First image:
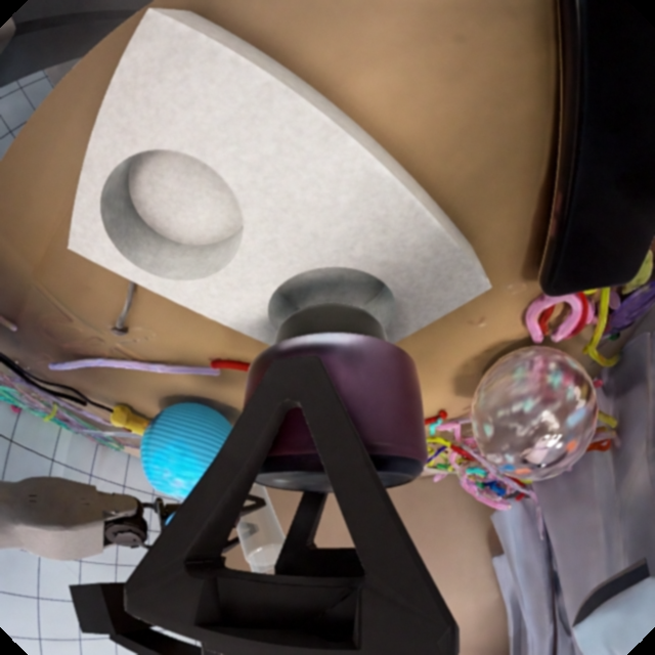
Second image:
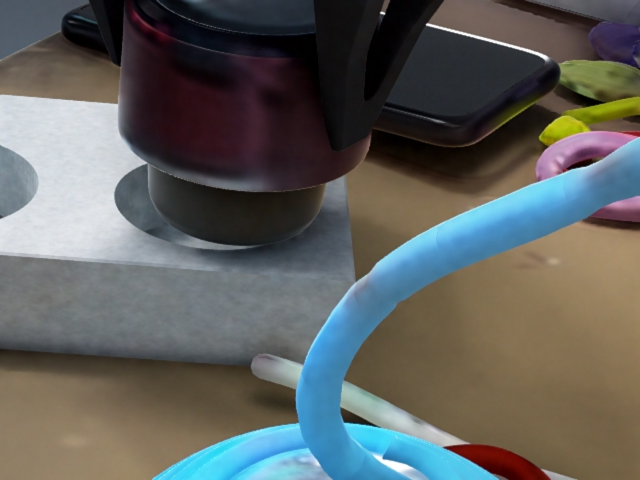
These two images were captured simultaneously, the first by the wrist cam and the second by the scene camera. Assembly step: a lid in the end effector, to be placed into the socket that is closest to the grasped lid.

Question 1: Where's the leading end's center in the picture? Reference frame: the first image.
(330, 334)
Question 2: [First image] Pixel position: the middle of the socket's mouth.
(331, 314)
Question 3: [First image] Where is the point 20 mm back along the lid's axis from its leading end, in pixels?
(330, 374)
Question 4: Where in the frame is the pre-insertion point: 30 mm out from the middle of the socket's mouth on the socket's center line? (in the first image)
(333, 377)
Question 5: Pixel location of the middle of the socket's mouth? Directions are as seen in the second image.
(210, 200)
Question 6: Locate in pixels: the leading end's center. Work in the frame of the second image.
(234, 206)
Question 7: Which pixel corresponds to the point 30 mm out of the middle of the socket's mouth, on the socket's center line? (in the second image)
(219, 104)
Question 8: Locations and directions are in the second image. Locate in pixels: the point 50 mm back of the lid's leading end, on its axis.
(248, 41)
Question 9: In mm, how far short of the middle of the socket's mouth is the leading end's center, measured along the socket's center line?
3.1 mm
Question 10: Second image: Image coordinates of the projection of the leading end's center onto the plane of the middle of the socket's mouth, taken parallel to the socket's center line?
(233, 216)
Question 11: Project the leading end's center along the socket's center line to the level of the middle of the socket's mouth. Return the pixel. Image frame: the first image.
(330, 329)
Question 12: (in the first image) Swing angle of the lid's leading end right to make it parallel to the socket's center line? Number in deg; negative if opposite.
-1
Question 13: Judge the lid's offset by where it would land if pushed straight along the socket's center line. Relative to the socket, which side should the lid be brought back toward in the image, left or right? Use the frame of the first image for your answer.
Right
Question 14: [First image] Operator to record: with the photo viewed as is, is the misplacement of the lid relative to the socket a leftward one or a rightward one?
Leftward
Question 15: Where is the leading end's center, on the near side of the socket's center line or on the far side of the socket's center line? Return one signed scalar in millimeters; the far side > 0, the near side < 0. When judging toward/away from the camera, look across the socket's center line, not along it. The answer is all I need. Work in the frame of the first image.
10.2
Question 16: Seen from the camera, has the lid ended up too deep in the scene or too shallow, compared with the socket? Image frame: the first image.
Too deep
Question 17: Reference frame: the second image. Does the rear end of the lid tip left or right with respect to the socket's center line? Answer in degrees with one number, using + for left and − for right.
0
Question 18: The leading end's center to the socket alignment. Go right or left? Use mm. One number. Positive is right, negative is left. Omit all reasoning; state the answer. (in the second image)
-6.7
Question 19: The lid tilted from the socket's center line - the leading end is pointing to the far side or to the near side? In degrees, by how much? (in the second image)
far side, 1°
